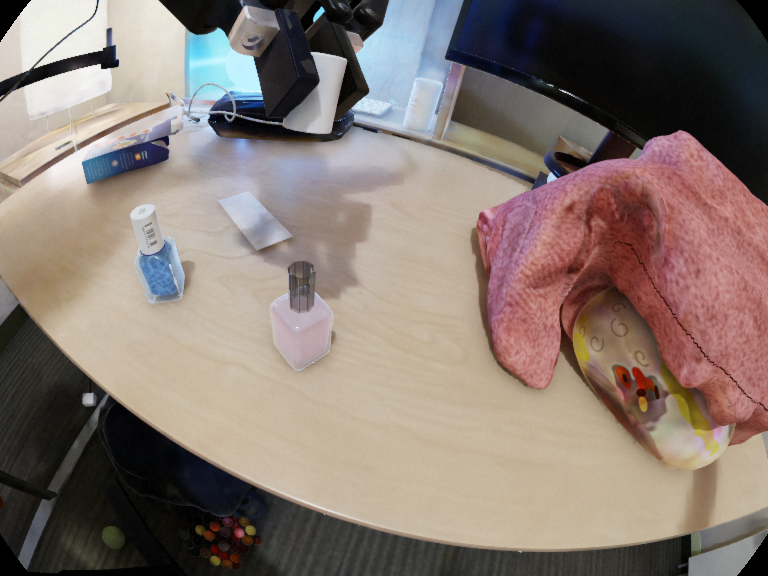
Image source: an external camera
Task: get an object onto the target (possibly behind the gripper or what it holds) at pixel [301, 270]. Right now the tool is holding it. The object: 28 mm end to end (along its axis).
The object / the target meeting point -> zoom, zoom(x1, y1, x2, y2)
zoom(50, 0, 450, 400)
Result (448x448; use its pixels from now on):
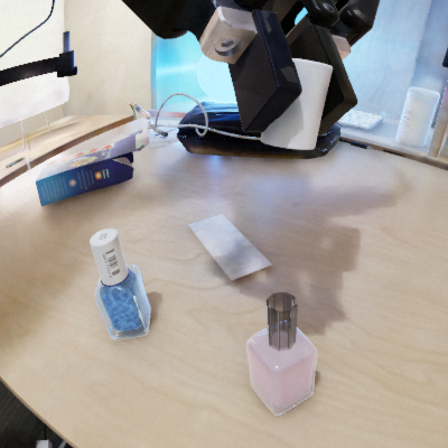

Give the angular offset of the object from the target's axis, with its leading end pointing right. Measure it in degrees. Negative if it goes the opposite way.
-5

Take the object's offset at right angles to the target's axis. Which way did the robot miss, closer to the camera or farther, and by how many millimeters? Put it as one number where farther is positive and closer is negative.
+4.3 mm

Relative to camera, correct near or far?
Near

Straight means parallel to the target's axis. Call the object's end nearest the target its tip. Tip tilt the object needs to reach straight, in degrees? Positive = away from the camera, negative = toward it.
+8°

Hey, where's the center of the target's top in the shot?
(281, 302)

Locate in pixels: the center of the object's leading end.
(287, 143)

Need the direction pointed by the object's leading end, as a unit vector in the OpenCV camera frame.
[-0.25, 0.78, 0.57]

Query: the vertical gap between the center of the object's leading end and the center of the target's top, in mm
65.1

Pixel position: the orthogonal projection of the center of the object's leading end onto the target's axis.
(290, 148)

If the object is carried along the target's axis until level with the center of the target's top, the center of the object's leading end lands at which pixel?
(279, 295)
